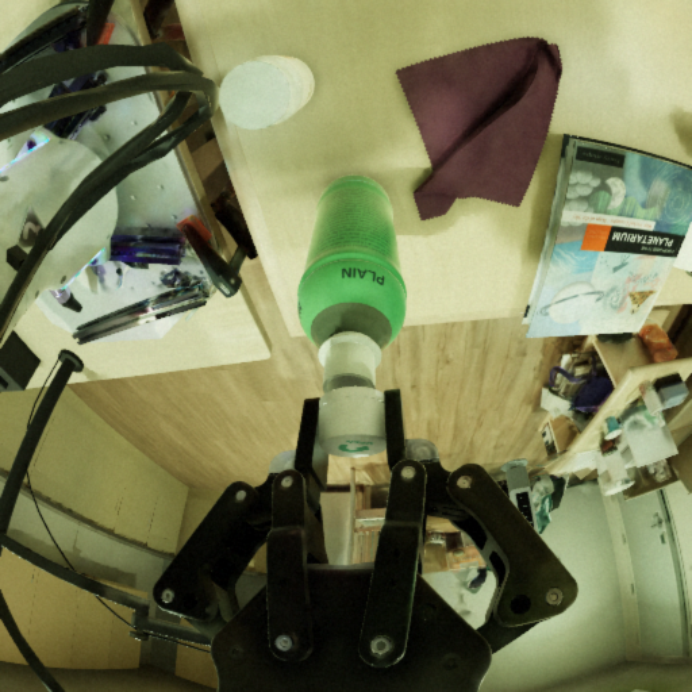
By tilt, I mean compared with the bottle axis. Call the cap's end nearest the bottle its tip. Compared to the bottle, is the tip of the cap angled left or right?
Left.
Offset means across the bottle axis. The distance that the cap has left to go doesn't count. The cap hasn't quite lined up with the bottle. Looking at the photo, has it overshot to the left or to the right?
It has overshot to the right.
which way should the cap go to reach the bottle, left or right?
left
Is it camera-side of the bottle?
Yes.
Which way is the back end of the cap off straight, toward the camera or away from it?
Away from the camera, by 6°.
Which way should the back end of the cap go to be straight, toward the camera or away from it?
Toward the camera, by 6°.
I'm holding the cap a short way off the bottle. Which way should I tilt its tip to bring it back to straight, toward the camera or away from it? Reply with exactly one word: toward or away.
away
